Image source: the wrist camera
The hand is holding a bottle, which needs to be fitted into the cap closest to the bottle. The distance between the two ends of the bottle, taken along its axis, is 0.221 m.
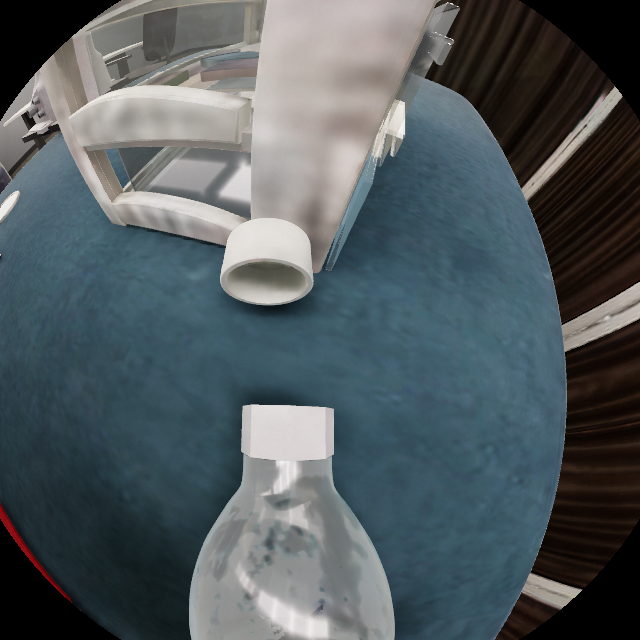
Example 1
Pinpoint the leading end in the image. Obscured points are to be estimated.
[288, 408]
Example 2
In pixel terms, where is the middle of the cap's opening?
[266, 285]
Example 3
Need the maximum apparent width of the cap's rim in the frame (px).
81
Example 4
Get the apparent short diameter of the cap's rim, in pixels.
42
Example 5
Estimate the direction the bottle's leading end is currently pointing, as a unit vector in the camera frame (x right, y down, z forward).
[0.00, -0.93, 0.38]
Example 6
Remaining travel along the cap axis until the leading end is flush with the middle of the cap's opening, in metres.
0.041 m
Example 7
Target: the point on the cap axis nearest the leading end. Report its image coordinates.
[265, 408]
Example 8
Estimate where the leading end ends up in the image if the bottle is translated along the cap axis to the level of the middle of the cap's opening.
[286, 285]
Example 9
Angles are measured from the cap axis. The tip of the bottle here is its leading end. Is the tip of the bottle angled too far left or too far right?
Too far right
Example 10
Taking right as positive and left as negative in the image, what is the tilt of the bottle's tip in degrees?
3°
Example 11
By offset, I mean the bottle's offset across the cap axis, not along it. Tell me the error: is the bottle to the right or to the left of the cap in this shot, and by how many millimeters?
To the right, 7 millimeters
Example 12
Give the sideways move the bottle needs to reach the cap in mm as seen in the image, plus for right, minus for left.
-7 mm
